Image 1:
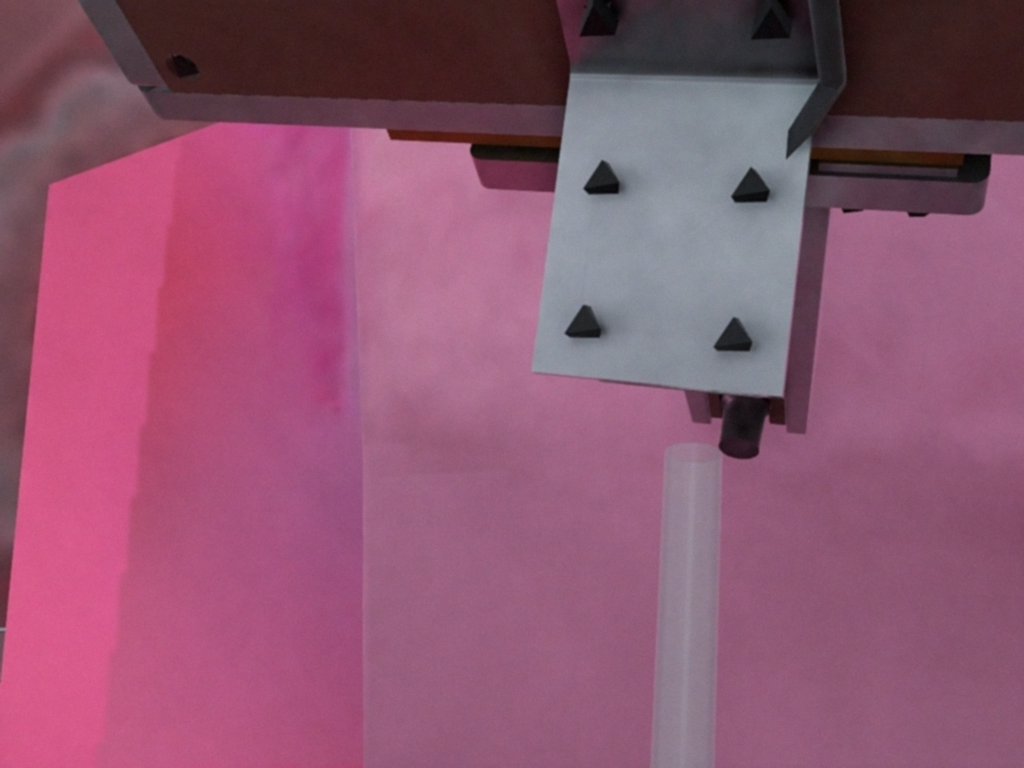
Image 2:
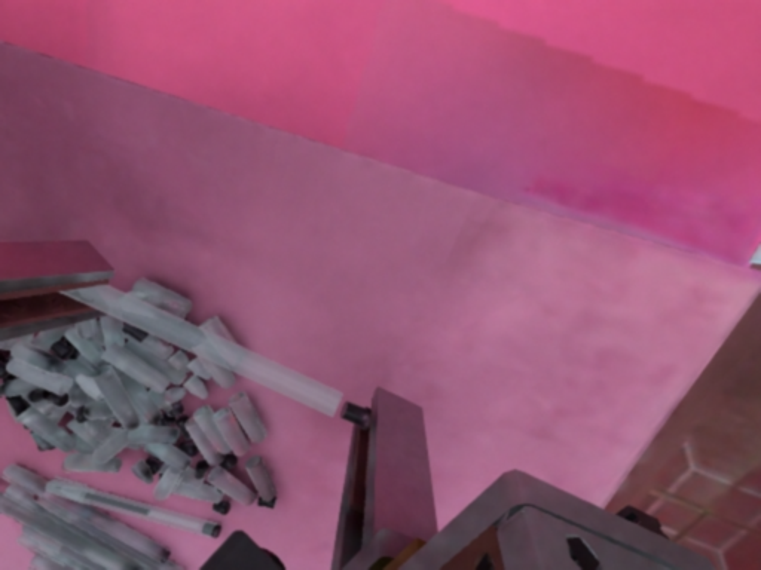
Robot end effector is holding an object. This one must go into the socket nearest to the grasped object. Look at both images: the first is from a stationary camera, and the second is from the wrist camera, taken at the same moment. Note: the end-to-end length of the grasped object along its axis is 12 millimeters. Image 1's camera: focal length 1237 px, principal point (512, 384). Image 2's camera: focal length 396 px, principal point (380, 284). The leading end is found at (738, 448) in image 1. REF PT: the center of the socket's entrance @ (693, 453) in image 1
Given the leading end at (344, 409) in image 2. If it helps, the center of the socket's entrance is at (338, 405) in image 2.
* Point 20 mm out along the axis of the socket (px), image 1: (697, 345)
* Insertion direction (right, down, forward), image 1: [-0.09, 0.91, -0.39]
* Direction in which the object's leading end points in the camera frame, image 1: [-0.23, 0.82, -0.52]
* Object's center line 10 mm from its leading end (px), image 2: (365, 418)
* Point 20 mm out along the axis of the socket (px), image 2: (385, 427)
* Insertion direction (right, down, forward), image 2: [-0.90, -0.42, -0.03]
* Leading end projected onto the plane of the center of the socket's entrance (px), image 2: (336, 405)
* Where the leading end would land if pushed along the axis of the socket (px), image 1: (738, 467)
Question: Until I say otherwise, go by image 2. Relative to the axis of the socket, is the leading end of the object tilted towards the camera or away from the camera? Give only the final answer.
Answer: Towards
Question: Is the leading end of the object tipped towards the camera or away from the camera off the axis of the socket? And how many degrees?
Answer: Towards, 12°
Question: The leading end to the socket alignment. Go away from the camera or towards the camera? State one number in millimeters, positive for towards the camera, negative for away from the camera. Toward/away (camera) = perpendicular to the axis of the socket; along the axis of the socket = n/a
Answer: 9.8
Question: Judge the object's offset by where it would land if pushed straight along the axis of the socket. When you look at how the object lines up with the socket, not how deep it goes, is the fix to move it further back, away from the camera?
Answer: No
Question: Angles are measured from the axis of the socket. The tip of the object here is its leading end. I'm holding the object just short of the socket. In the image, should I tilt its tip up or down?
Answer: Up
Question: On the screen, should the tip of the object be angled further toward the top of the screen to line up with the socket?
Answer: Yes
